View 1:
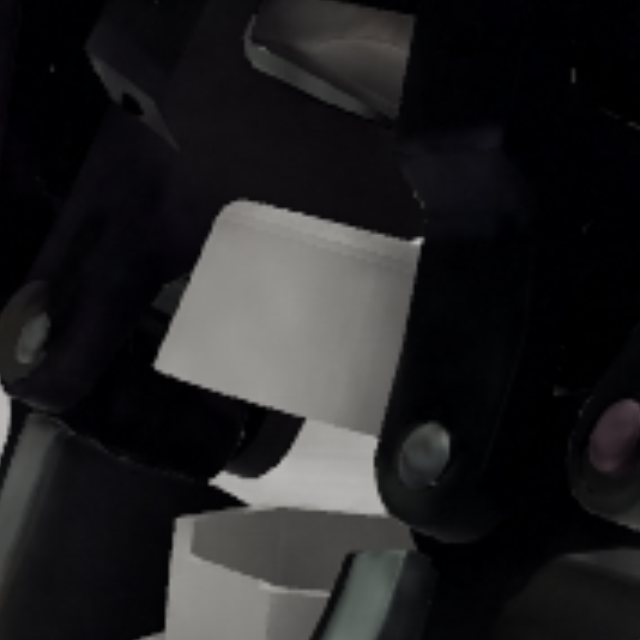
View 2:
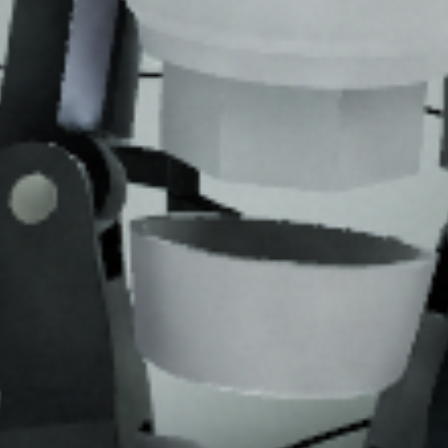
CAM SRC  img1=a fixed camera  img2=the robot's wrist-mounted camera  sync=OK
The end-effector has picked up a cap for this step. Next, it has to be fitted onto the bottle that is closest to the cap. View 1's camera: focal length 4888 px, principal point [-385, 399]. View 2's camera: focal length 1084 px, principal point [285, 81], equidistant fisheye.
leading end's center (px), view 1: [366, 423]
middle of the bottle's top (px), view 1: [342, 551]
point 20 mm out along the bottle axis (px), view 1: [366, 300]
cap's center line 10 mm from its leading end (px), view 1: [400, 298]
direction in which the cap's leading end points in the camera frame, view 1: [-0.25, 0.96, 0.08]
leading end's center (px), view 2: [282, 238]
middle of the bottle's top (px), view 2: [293, 144]
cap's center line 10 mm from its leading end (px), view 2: [273, 330]
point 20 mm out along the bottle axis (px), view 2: [283, 316]
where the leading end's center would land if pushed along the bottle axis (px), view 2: [288, 149]
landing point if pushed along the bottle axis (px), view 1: [354, 547]
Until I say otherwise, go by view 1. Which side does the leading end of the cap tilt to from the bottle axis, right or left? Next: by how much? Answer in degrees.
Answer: left, 10°
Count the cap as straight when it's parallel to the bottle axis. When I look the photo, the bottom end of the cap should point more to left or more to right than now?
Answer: right
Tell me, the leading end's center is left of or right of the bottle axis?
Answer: right
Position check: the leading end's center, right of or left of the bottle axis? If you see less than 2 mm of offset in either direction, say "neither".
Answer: neither
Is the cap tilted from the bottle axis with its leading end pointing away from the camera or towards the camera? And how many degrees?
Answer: towards, 11°
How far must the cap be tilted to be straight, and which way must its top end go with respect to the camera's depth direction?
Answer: 11 degrees, top end toward the camera
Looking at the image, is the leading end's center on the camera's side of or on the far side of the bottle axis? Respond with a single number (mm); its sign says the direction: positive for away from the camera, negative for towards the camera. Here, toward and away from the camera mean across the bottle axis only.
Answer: 1.5
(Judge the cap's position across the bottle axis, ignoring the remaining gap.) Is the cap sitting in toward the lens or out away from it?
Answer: out
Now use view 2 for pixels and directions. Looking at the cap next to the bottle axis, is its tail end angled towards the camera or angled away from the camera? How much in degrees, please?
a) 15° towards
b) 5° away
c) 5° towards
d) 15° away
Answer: a
